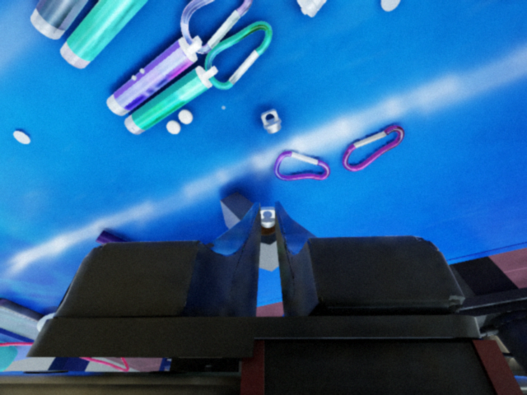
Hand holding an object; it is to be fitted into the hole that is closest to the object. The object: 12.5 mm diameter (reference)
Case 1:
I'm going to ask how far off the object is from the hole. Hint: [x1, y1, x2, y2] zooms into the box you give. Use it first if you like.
[220, 170, 320, 270]
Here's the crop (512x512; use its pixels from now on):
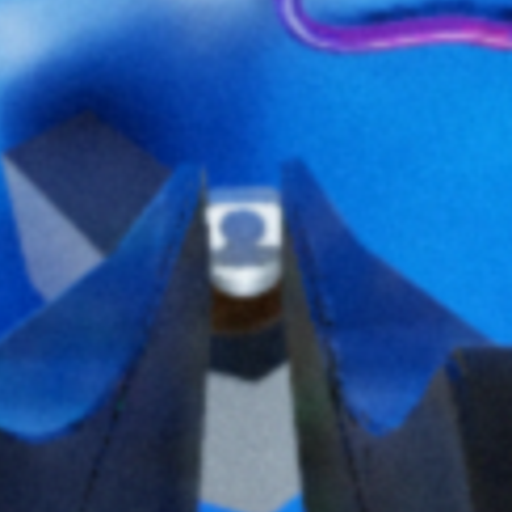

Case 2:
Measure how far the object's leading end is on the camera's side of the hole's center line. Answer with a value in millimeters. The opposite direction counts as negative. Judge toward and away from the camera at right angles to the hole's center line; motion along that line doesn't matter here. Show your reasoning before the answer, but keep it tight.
Leading end at (245, 273), hole at (234, 289)
Gap along the axis ≈ 3.0 mm
Pushed straight in, it lands at (246, 288)
Its miss has a component of 0.2 px farther from the camera
Scale that way ≈ 5.12 px/mm
Offset = 0.2 / 5.12 = 0.0 mm
Answer: 0.0

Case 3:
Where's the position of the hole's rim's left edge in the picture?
(181, 293)

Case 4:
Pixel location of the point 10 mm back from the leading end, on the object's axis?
(242, 216)

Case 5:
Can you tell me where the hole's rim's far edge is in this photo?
(232, 252)

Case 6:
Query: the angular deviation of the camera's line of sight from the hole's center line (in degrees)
44
